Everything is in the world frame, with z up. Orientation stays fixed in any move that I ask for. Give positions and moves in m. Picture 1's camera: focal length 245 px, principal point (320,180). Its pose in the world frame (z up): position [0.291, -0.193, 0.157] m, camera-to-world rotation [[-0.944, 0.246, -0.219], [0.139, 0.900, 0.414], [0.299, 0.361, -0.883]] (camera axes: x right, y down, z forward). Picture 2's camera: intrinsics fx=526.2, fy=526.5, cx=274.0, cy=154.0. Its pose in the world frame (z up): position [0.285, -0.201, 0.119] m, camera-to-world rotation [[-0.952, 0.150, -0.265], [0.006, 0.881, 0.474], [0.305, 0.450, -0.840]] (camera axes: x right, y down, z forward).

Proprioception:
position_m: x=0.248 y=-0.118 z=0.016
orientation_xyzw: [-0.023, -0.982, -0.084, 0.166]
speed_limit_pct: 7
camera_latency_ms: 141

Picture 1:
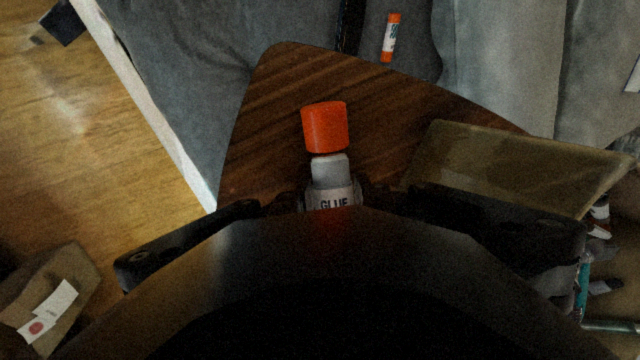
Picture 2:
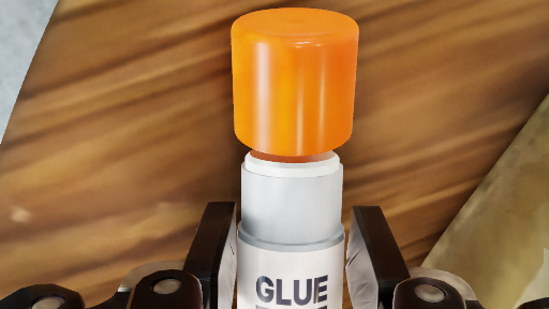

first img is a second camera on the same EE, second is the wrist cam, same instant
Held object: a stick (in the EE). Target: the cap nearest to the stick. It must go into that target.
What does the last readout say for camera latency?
141 ms
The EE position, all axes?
x=0.248 y=-0.118 z=0.016
